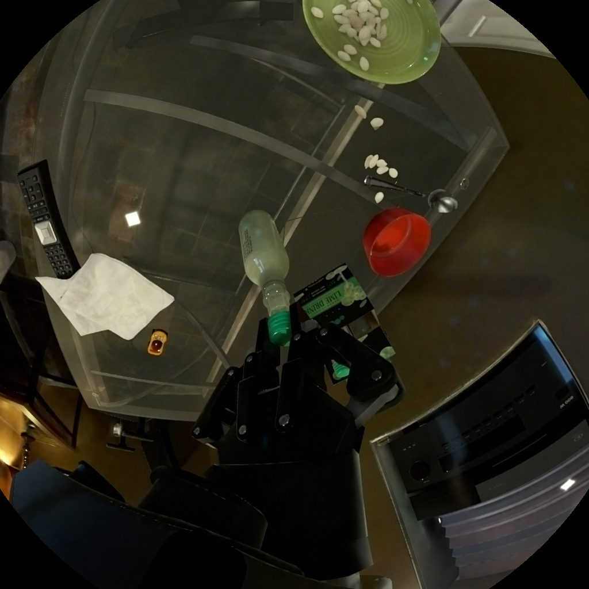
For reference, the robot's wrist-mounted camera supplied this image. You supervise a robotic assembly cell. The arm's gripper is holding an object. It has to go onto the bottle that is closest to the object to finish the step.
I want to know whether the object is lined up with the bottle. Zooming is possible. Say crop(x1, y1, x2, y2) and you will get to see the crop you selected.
crop(220, 280, 320, 380)
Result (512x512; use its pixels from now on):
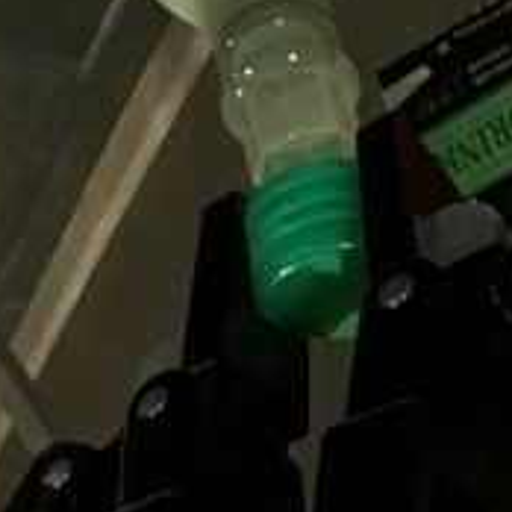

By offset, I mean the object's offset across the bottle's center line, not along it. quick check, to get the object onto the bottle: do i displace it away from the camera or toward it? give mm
away from the camera, 7 mm

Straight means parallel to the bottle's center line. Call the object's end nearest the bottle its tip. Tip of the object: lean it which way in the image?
Left

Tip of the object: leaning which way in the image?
Right
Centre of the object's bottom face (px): (326,206)
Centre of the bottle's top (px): (310,166)
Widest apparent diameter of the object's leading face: 162 px
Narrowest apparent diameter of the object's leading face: 99 px
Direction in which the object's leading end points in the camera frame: [-0.15, -0.71, 0.68]
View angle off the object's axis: 52°
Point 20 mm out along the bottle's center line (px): (336,259)
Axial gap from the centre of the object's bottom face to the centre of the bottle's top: 15 mm
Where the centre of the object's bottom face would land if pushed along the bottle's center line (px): (306,138)
